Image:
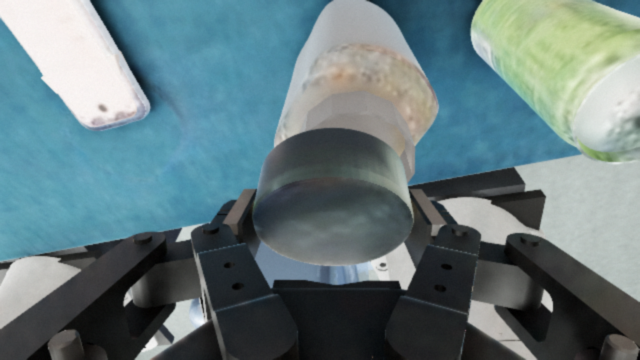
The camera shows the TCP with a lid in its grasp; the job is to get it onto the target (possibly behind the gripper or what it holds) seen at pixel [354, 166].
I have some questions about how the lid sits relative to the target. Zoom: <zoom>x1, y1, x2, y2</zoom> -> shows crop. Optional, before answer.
<zoom>190, 20, 480, 310</zoom>
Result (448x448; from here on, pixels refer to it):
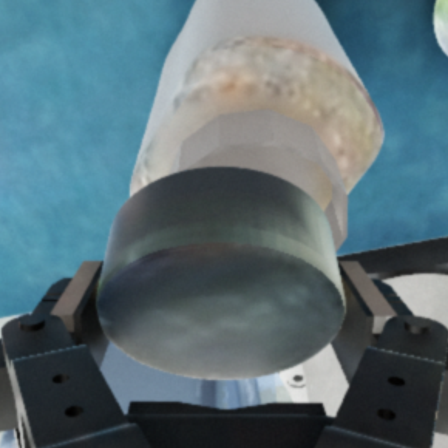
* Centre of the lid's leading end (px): (220, 249)
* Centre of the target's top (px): (254, 226)
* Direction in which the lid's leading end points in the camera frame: [0.02, -0.76, 0.65]
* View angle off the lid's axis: 49°
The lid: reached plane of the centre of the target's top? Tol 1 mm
No
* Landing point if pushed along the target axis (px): (220, 225)
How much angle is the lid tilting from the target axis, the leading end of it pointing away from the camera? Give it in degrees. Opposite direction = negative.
-12
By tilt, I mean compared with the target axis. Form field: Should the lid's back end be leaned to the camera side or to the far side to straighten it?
The back end should be leaned 12° to the camera side.
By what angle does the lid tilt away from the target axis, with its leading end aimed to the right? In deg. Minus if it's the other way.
0
